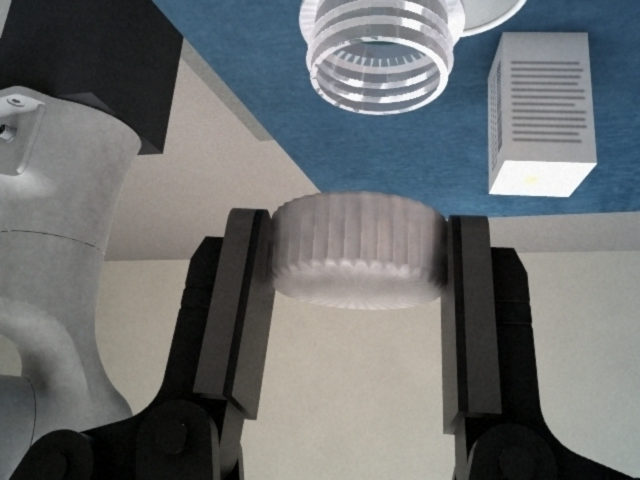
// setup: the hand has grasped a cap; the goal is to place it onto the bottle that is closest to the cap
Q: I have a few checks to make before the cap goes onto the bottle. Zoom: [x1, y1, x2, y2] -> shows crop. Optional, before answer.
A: [190, 0, 560, 370]
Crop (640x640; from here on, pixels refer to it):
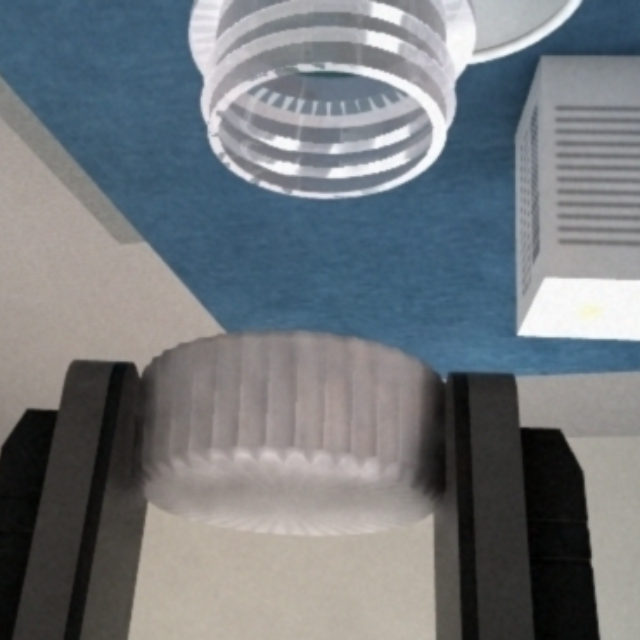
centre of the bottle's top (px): (325, 139)
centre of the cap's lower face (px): (292, 391)
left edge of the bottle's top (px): (206, 134)
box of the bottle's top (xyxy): [208, 64, 444, 199]
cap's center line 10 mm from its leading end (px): (288, 471)
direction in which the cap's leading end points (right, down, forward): [0.07, -0.94, 0.32]
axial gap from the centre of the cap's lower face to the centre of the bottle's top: 33.5 mm
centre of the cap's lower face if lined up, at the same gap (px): (311, 385)
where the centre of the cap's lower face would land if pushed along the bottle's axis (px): (307, 149)
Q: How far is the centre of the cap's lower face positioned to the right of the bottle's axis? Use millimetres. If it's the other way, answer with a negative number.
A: -2.2
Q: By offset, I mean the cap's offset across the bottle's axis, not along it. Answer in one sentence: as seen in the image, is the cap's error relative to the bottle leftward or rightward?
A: Its error is leftward.
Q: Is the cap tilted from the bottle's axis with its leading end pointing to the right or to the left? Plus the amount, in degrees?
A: 0.7° left
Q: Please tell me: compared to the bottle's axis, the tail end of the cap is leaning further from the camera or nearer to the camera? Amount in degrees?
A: 1.4° nearer
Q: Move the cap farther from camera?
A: No
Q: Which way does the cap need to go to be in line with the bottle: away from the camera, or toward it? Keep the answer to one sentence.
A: It needs to go toward the camera.
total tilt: 1.6°
